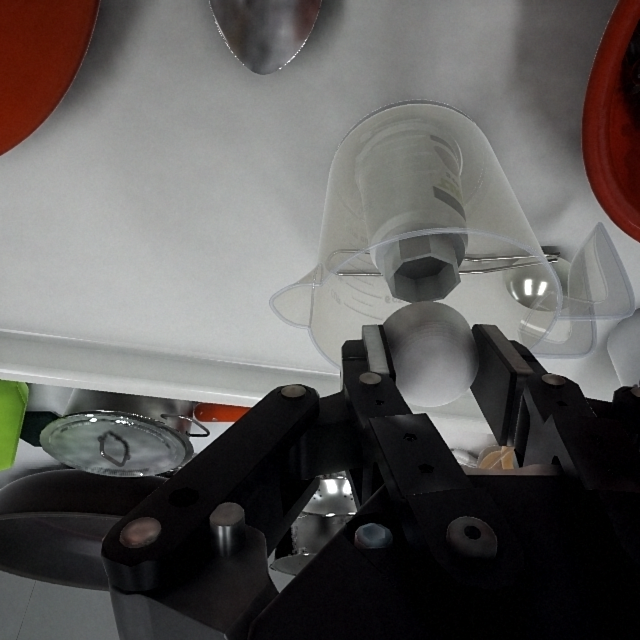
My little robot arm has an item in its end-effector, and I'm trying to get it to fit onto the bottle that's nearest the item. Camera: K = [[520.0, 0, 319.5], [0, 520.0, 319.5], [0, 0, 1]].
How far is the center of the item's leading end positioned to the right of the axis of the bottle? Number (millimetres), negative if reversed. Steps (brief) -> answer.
Leading end at [423, 347], bottle at [423, 280]
Gap along the axis ≈ 25.5 mm
Pushed straight on, it lands at [416, 289]
Its miss has a component of 8.0 px left
Scale that way ≈ 2.88 px/mm
Offset = 8.0 / 2.88 = 2.8 mm
So: -2.8

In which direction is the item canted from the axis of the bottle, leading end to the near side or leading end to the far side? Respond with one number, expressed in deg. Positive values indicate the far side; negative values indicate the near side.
29

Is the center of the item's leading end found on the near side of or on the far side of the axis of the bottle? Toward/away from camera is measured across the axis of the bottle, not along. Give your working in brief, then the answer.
Leading end at [423, 347], bottle at [423, 280]
Gap along the axis ≈ 25.5 mm
Pushed straight on, it lands at [416, 289]
Its miss has a component of 8.4 px to the far side
Scale that way ≈ 1.89 px/mm
Offset = 8.4 / 1.89 = 4.4 mm
So: Far side

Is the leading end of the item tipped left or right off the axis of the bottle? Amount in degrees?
Left, 7 degrees

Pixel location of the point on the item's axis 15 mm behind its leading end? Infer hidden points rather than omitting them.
[432, 368]

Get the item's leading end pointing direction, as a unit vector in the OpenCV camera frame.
[0.01, -0.36, 0.93]

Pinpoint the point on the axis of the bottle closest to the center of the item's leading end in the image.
[431, 338]
